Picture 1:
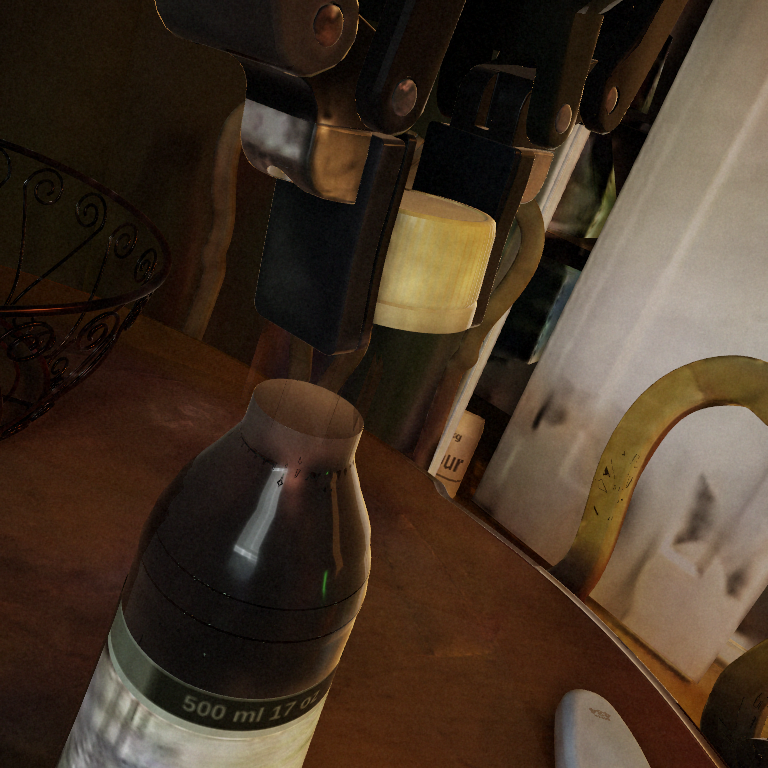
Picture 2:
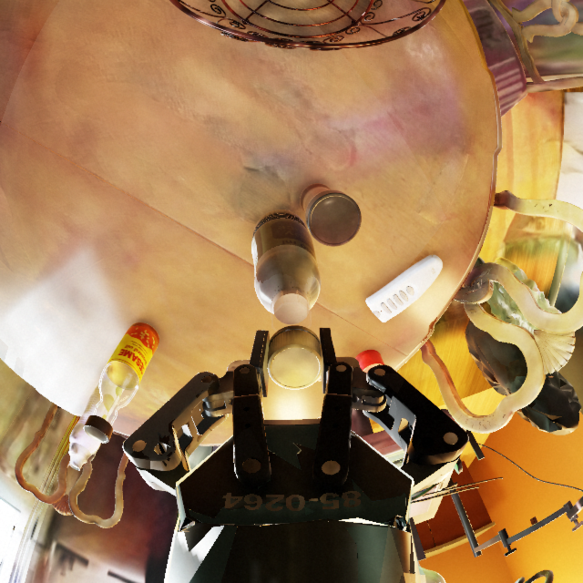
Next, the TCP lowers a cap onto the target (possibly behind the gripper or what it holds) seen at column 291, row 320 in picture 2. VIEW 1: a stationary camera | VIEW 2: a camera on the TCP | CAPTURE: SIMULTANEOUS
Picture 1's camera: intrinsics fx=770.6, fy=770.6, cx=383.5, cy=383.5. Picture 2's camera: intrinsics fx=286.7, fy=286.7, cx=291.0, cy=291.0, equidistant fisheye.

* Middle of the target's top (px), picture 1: [324, 343]
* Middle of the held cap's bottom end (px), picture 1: [388, 301]
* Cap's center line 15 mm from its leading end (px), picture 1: [406, 226]
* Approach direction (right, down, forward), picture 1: [-0.34, 0.86, 0.38]
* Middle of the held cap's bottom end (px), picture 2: [294, 349]
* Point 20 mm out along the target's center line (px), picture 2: [293, 339]
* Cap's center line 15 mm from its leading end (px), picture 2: [295, 363]
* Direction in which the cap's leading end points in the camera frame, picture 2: [-0.01, -0.36, 0.93]
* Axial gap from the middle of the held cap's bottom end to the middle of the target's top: 15 mm
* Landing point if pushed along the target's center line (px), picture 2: [292, 334]
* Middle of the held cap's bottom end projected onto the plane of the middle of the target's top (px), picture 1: [362, 370]

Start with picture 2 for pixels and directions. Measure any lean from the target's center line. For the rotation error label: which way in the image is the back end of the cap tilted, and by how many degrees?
Left, 3°

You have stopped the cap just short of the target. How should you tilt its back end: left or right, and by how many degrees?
Right, 3°

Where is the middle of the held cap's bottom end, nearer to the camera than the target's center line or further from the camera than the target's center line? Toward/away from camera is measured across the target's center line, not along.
Further

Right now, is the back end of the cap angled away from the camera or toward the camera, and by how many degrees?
Toward the camera, 7 degrees

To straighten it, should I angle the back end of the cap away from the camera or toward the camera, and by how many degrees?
Away from the camera, 7 degrees

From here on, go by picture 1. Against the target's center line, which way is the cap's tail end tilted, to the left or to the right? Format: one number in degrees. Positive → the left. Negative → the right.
7

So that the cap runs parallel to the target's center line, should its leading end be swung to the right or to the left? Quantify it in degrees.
Left, 7 deg
